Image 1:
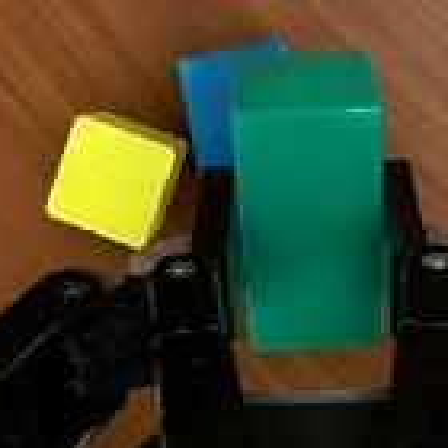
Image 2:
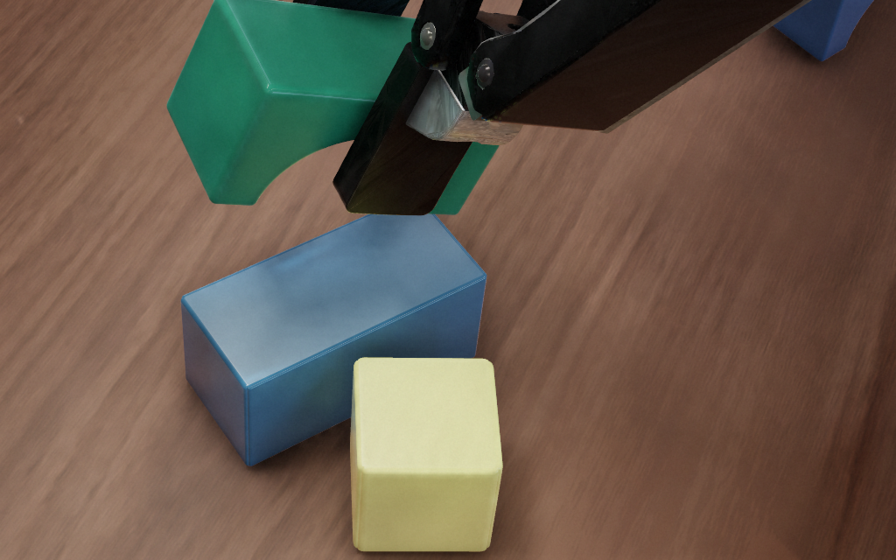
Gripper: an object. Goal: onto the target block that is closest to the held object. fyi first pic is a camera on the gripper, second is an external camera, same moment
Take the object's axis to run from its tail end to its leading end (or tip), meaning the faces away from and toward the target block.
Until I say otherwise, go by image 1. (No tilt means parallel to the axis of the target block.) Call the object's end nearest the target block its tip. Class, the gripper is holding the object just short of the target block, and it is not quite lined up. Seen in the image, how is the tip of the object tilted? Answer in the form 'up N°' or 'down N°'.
up 24°
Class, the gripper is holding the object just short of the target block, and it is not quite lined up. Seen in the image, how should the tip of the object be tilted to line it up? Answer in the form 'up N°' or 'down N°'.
down 24°
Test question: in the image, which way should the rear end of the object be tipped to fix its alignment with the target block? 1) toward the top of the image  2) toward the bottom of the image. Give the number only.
1
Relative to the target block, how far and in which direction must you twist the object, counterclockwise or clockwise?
Twist it 10° counterclockwise.
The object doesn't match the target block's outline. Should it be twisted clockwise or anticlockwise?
anticlockwise
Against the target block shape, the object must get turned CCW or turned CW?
CCW
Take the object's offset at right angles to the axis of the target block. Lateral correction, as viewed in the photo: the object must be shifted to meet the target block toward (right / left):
Left
